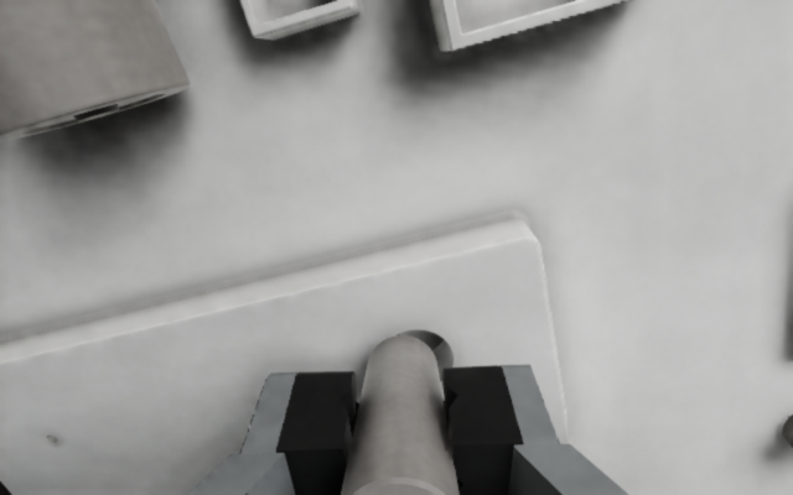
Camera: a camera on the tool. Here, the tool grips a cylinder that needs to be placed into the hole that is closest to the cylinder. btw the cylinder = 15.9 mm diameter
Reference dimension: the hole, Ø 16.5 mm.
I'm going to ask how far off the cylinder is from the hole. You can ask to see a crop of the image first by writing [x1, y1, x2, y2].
[260, 190, 560, 490]
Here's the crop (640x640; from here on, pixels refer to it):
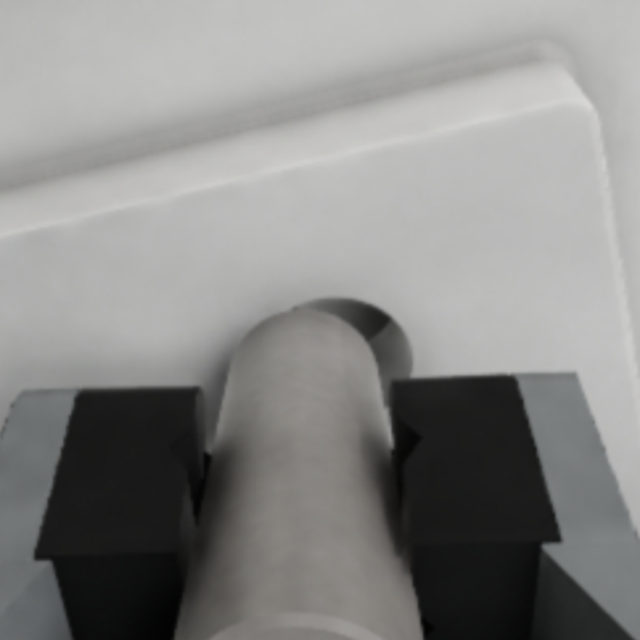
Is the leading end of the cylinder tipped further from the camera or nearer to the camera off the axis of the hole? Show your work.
Leading end at [303, 379]
30 mm back along its center line: [300, 544]
If it were straight, that would be at [306, 626]
The difference has a component of 71.5 px nearer to the camera
At about 9.47 px/mm, that's 71.5 / 9.47 = 7.6 mm
Its back end leans asin(7.6 / 30) = 15° that way, so its leading end points further from the camera
Answer: Further
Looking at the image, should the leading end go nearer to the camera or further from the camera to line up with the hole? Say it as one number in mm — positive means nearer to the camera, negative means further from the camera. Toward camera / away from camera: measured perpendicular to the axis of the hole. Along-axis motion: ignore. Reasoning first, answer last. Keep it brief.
Leading end at [303, 379], hole at [334, 364]
Gap along the axis ≈ 2.6 mm
Pushed straight in, it lands at [303, 363]
Its miss has a component of 1.5 px nearer to the camera
Scale that way ≈ 7.5 px/mm
Offset = 1.5 / 7.5 = 0.2 mm
Answer: -0.2
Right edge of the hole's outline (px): [412, 362]
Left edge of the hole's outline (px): [256, 366]
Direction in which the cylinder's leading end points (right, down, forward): [0.02, -0.15, 0.99]
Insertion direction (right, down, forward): [0.01, -0.40, 0.92]
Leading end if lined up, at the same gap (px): [335, 379]
